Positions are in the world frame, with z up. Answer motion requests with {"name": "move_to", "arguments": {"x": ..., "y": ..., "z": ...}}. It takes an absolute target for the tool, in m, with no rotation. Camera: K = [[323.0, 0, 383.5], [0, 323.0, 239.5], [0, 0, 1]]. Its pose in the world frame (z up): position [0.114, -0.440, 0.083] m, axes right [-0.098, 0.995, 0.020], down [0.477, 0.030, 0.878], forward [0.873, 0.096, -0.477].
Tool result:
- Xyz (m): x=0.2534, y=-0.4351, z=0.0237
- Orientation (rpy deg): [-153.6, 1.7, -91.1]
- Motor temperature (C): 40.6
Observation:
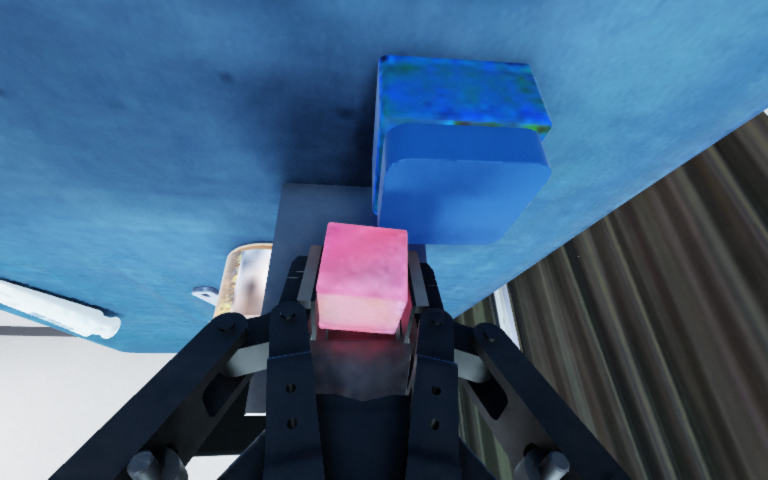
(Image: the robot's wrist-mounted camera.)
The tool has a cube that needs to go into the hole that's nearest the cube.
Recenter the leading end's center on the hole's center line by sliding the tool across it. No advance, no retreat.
{"name": "move_to", "arguments": {"x": 0.2534, "y": -0.4330, "z": 0.0241}}

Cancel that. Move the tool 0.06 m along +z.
{"name": "move_to", "arguments": {"x": 0.2534, "y": -0.4351, "z": 0.0837}}
